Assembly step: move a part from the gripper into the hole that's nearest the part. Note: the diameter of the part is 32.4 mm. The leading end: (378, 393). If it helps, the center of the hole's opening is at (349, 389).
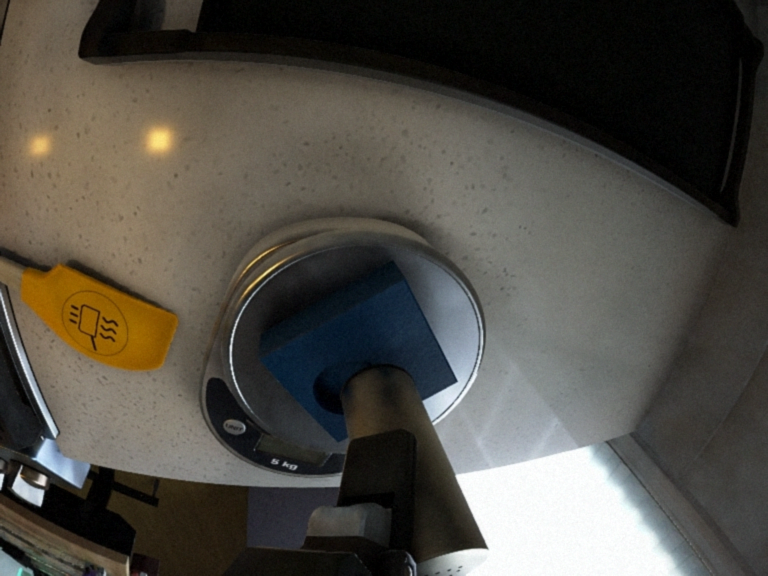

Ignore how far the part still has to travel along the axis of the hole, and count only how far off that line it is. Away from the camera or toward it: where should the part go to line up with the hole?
Away from it
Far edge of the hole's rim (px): (356, 413)
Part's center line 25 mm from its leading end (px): (391, 436)
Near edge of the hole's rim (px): (342, 360)
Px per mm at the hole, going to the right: 2.1
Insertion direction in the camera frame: [-0.21, -0.42, 0.88]
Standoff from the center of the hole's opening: 14 mm
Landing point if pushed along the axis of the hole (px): (372, 373)
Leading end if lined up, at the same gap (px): (354, 410)
